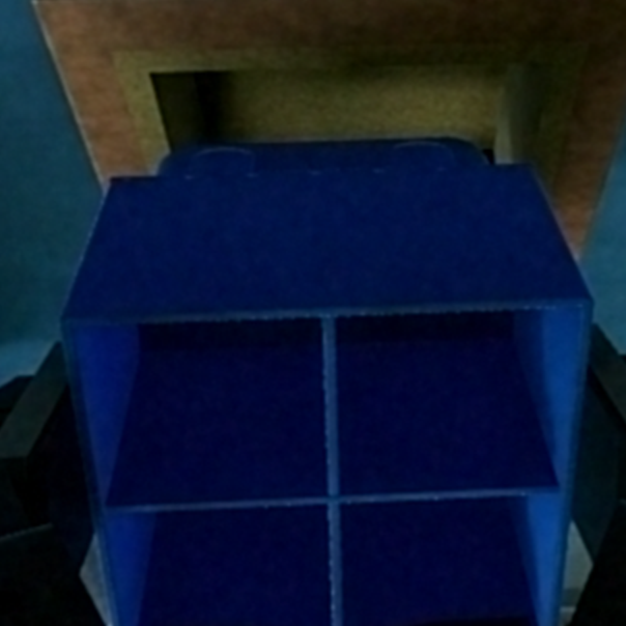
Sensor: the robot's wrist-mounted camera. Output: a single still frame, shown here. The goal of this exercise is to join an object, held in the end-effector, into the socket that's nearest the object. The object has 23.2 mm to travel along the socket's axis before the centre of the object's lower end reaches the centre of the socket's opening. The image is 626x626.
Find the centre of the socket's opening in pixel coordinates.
(353, 182)
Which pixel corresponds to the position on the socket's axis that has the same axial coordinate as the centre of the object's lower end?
(356, 288)
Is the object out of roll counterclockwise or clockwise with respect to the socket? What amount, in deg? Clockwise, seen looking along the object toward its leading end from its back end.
clockwise, 1 degree
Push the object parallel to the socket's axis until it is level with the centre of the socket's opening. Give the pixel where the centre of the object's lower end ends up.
(325, 180)
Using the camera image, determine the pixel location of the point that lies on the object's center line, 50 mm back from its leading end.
(334, 486)
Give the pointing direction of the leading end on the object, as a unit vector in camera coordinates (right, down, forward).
[-0.05, -0.44, 0.90]
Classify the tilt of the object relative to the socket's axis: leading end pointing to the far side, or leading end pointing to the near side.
far side
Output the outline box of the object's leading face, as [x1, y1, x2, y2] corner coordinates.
[147, 134, 493, 419]
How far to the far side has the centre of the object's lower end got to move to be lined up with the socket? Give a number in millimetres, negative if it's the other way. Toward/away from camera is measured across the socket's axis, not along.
+0.9
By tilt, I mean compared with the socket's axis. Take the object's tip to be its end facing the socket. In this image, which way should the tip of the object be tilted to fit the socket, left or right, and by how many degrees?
Right, 2 degrees
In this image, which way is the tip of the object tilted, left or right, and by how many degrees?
Left, 2 degrees
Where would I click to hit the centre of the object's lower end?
(325, 286)
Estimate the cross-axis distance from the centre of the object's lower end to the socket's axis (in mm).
5.6 mm
